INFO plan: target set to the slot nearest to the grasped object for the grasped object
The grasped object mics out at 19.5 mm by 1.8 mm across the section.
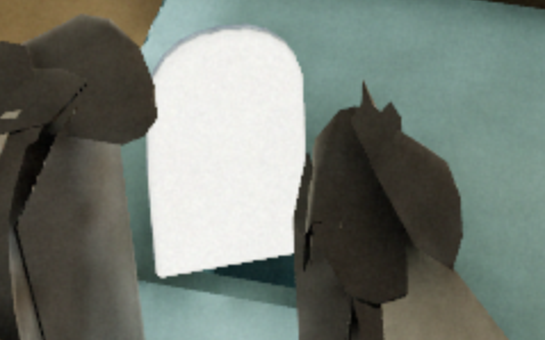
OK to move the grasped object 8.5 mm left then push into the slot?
Not yet. That move goes the wrong way. Roll the grasped object 26° clockwise, as seen from its back end. Move the grasped object 8.5 mm right. Then slide it straight in.

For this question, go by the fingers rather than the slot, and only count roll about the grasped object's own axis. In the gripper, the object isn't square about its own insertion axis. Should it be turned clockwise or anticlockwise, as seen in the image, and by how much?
clockwise, 14°

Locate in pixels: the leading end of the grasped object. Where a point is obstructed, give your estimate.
[229, 260]

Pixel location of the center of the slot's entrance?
[293, 266]

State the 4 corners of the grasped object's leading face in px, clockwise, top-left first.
[155, 268], [298, 243], [301, 252], [158, 278]

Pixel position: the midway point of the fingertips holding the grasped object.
[227, 156]

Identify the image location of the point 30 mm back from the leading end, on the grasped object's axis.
[225, 81]

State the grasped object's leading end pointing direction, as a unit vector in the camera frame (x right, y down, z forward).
[-0.03, 0.64, 0.77]

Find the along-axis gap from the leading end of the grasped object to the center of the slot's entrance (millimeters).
1.6 mm

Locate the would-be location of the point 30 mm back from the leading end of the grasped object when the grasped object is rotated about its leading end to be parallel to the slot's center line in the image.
[226, 83]

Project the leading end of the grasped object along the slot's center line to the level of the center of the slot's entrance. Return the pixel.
[229, 268]

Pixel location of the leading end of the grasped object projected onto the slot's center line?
[293, 258]
